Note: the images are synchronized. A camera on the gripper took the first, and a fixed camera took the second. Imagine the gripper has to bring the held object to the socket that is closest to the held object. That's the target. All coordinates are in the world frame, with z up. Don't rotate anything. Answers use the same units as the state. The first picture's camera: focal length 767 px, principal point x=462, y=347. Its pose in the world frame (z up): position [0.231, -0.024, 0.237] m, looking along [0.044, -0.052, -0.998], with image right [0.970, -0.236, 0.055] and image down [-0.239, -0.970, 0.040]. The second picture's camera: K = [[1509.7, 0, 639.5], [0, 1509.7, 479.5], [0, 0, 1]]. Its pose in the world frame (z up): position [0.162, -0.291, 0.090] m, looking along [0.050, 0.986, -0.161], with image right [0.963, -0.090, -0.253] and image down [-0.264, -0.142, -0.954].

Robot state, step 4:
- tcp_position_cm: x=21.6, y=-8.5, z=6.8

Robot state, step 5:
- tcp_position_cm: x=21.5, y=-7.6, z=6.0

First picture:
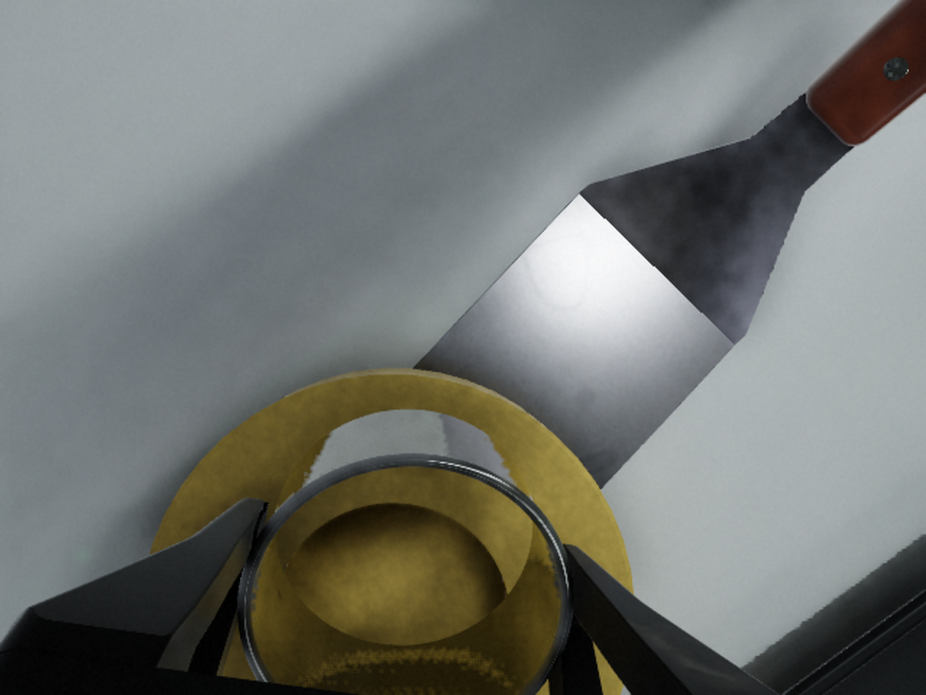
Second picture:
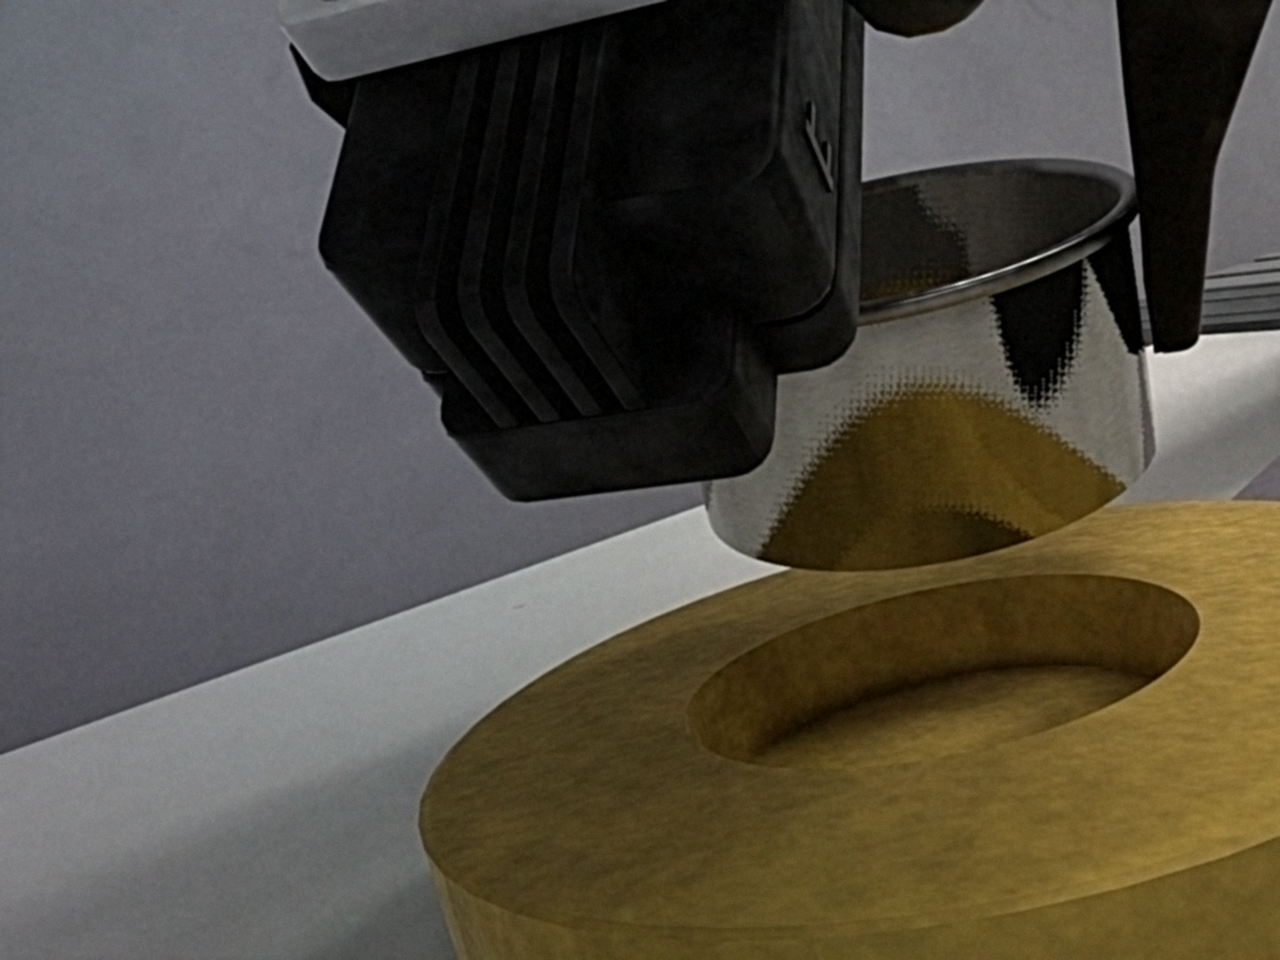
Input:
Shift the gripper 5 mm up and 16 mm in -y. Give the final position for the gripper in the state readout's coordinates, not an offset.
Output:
x=21.5, y=-9.2, z=6.5
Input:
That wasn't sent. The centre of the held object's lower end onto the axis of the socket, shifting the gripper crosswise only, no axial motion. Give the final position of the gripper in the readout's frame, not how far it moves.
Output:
x=20.3, y=-10.4, z=6.0
